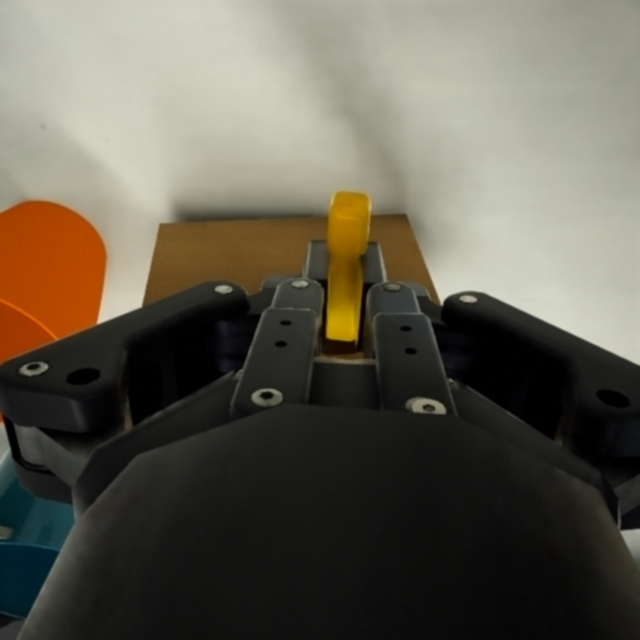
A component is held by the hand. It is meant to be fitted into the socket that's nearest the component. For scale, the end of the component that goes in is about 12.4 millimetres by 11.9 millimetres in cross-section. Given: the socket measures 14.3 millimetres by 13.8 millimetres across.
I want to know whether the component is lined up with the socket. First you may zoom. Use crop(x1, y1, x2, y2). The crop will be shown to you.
crop(260, 200, 460, 400)
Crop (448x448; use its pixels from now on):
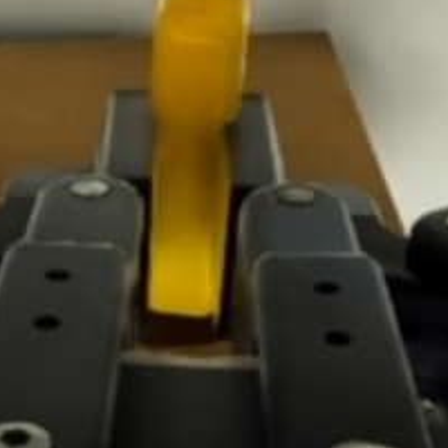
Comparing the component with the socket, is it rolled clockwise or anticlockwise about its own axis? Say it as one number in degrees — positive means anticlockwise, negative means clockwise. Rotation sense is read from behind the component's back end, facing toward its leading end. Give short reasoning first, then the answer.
Across its leading end, its midline runs from (147, 291) to (216, 299)
Matched to the socket, that would run from (147, 297) to (216, 293)
So it's rolled about 13° clockwise
=> -13
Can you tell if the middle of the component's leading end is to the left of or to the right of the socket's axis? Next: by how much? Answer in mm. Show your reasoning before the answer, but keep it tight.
Leading end at (182, 295), socket at (177, 315)
Gap along the axis ≈ 1.5 mm
Pushed straight in, it lands at (181, 302)
Its miss has a component of 3.3 px to the right
Scale that way ≈ 6.4 px/mm
Offset = 3.3 / 6.4 = 0.5 mm
=> Right, 0.5 mm
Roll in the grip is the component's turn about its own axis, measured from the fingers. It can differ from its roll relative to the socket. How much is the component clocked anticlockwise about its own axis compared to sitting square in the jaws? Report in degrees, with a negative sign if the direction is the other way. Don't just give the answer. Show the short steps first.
Across its leading end, its midline runs from (147, 291) to (216, 299)
Square in the fingers, that would run from (147, 293) to (216, 297)
So it's rolled about 5° clockwise
=> -5
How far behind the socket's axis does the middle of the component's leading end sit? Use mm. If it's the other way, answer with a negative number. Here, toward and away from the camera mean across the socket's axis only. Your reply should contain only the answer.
2.9
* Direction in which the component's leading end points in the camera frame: [-0.02, 0.73, 0.68]
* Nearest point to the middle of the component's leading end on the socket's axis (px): (178, 308)
